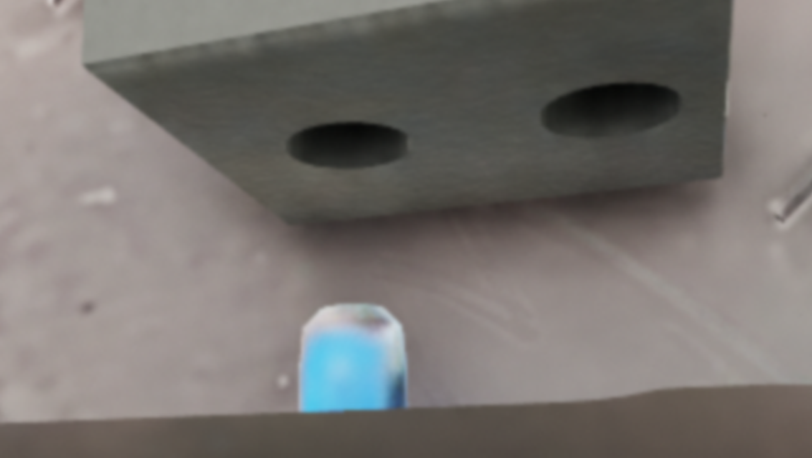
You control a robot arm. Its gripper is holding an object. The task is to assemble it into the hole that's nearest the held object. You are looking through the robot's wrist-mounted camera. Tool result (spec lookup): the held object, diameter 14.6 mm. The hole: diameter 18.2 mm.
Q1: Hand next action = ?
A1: Move the object 2.1 mm away from the camera. Then slide it straight in.
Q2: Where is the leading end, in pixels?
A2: (352, 306)
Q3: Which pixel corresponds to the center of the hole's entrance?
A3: (348, 146)
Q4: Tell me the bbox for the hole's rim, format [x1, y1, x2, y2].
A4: [284, 122, 412, 168]
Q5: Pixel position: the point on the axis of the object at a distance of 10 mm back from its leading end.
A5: (353, 378)
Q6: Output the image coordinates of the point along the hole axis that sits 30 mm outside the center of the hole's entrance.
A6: (350, 353)
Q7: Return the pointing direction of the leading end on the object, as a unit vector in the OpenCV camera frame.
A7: [0.00, -0.99, 0.16]
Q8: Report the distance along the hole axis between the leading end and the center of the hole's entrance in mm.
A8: 23.9 mm
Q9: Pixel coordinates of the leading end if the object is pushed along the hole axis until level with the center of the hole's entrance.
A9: (350, 141)
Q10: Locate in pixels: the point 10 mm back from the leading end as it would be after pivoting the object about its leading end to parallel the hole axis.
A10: (353, 378)
